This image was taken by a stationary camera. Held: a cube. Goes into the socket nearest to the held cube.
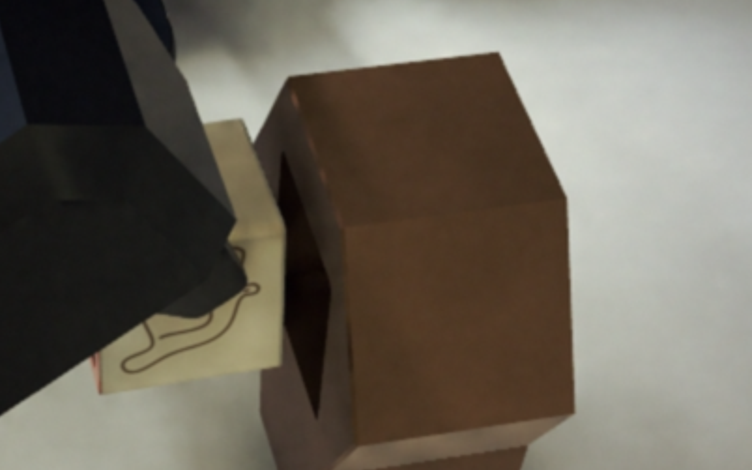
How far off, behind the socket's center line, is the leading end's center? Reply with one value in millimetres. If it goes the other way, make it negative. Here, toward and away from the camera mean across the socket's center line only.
-1.9
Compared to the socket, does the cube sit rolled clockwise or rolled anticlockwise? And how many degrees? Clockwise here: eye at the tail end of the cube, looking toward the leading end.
6 deg anticlockwise
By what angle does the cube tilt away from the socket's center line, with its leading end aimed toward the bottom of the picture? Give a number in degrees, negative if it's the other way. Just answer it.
-1
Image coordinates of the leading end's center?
(261, 241)
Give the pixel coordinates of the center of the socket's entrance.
(299, 285)
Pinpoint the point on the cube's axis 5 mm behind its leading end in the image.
(232, 245)
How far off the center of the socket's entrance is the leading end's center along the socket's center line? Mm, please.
5.7 mm
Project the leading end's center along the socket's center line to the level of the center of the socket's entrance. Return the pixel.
(295, 236)
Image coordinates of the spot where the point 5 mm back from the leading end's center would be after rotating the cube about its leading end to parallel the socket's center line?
(232, 245)
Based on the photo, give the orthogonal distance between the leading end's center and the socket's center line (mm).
8.2
